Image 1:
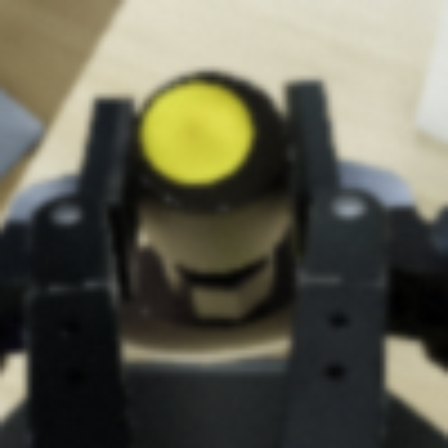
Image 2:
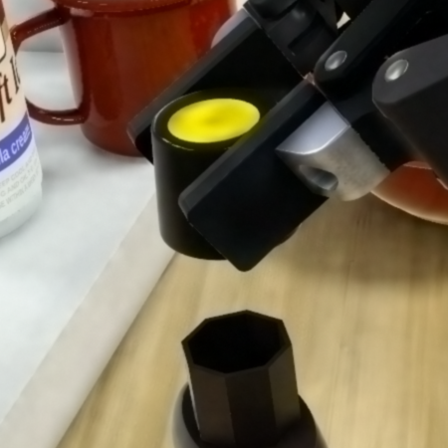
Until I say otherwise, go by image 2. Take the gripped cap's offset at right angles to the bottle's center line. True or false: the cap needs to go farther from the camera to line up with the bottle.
False
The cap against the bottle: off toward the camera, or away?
away
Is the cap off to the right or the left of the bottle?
It's off to the right.
